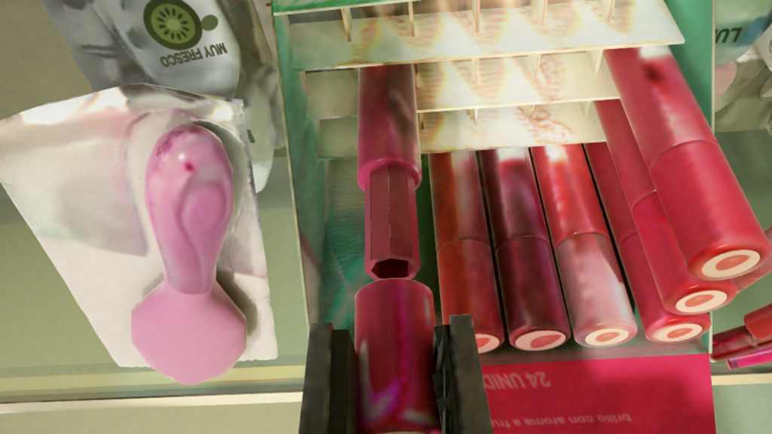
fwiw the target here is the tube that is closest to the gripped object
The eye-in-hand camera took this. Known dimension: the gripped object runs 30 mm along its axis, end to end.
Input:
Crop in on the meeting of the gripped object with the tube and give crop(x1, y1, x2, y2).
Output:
crop(240, 164, 510, 434)
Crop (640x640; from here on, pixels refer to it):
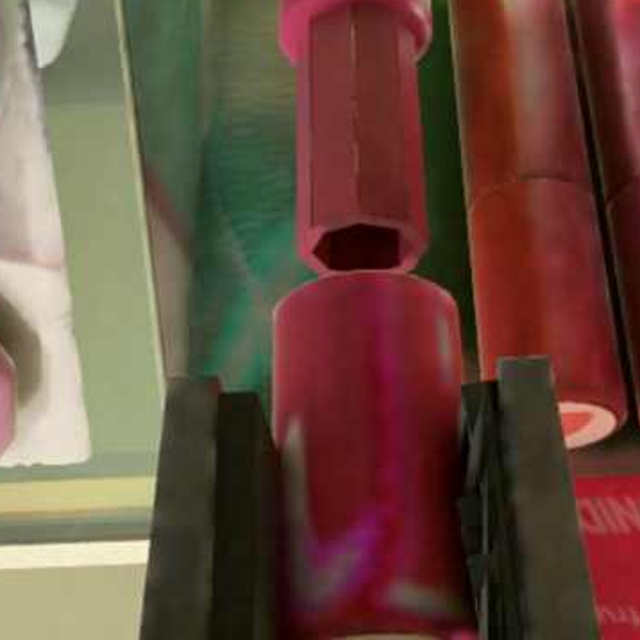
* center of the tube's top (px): (362, 250)
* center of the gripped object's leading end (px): (365, 312)
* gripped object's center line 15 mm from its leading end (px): (371, 470)
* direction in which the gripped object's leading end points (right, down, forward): [-0.03, -0.81, 0.58]
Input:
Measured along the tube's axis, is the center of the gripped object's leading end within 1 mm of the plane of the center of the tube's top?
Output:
no
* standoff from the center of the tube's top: 9 mm
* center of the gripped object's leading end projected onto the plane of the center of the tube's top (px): (362, 232)
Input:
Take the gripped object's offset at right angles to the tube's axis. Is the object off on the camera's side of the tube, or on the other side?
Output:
the camera's side
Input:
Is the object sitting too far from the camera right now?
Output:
No
